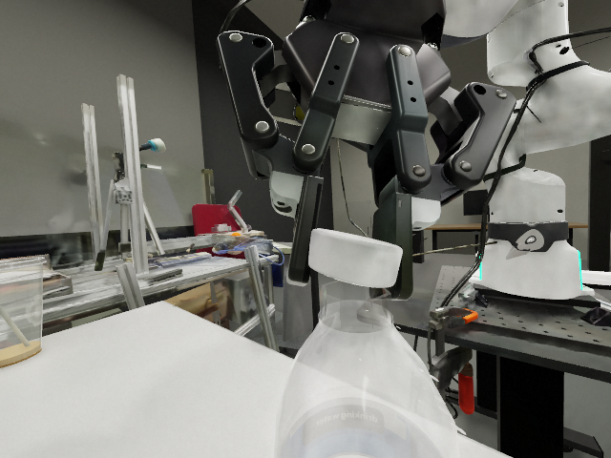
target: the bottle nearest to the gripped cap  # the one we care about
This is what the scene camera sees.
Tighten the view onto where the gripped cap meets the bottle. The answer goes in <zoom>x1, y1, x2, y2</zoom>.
<zoom>290, 200, 420, 330</zoom>
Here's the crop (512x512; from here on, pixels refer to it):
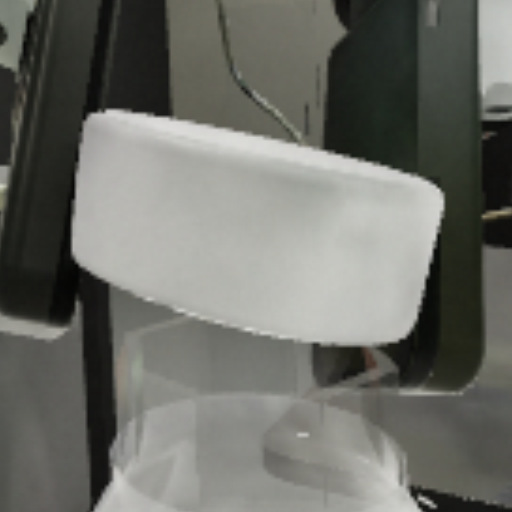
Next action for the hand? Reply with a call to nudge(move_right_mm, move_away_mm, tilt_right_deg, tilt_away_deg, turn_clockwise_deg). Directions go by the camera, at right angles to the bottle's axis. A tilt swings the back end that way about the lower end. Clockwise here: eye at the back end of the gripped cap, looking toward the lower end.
nudge(1.5, 2.1, -15, -2, 0)
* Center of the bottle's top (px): (247, 349)
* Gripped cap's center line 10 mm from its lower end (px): (253, 167)
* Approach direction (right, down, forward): [0.06, 1.00, 0.05]
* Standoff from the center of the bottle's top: 6.5 mm
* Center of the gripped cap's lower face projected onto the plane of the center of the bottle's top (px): (231, 357)
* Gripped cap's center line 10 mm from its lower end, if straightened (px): (222, 164)
